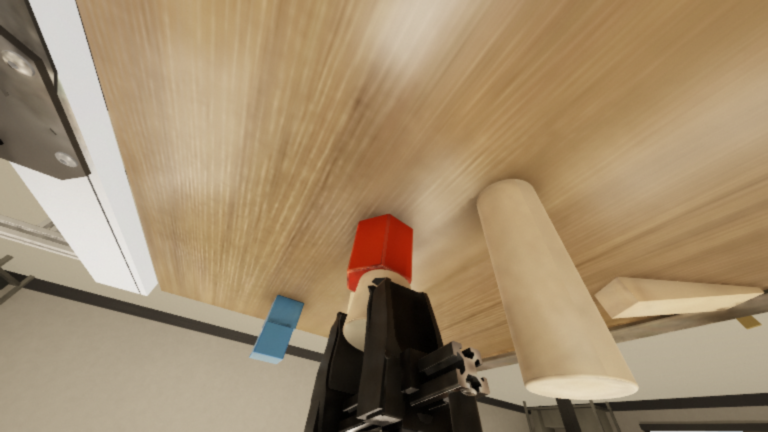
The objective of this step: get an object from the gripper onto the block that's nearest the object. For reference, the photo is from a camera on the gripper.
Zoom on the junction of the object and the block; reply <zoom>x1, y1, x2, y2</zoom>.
<zoom>280, 190, 450, 360</zoom>
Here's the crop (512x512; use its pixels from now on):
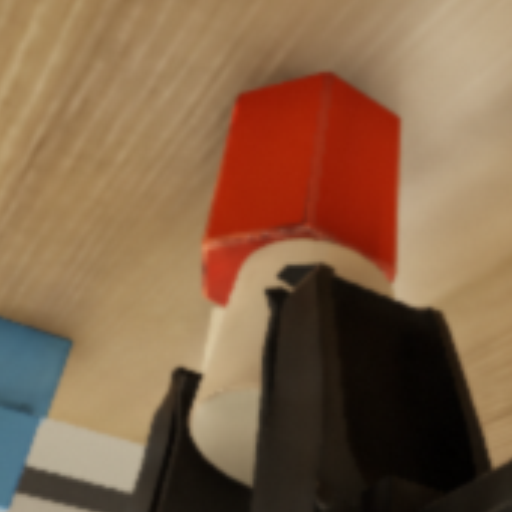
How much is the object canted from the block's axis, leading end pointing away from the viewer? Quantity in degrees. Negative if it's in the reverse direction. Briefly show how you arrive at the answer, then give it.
If it were straight, the object would be seen about 62° from end-on
It's seen about 51° from end-on
Its rear end leans 62 - 51 = 11° toward the viewer, so its leading end points away from the viewer
=> 11
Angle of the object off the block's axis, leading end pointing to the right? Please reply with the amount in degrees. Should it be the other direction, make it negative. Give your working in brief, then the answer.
Leading end at [316, 295]
10 mm back along its center line: [305, 341]
If it were straight, that would be at [310, 348]
The difference has a component of 5.5 px to the left
At about 5.84 px/mm, that's 5.5 / 5.84 = 0.9 mm
Its rear end leans asin(0.9 / 10) = 5° that way, so its leading end points to the right
=> 5
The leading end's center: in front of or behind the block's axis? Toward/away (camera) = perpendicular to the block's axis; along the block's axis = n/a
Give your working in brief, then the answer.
Leading end at [316, 295], block at [294, 287]
Gap along the axis ≈ 5.8 mm
Pushed straight on, it lands at [319, 266]
Its miss has a component of 23.7 px toward the viewer
Scale that way ≈ 2.61 px/mm
Offset = 23.7 / 2.61 = 9.1 mm
=> in front
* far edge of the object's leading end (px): [307, 344]
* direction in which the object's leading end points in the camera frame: [0.18, -0.54, 0.82]
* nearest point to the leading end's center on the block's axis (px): [290, 315]
